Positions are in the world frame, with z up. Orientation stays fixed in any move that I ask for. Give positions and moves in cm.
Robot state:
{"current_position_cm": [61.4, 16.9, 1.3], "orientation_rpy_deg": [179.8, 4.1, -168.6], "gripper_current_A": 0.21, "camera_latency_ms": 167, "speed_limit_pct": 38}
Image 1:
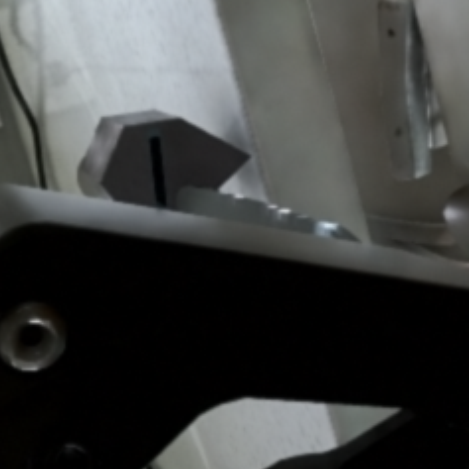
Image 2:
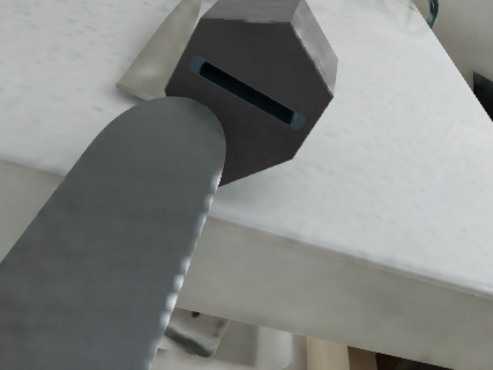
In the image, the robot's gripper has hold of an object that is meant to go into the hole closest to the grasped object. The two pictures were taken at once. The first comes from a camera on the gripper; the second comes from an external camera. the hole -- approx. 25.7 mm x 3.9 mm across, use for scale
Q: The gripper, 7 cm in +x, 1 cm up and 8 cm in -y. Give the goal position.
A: [68.4, 8.9, 2.3]
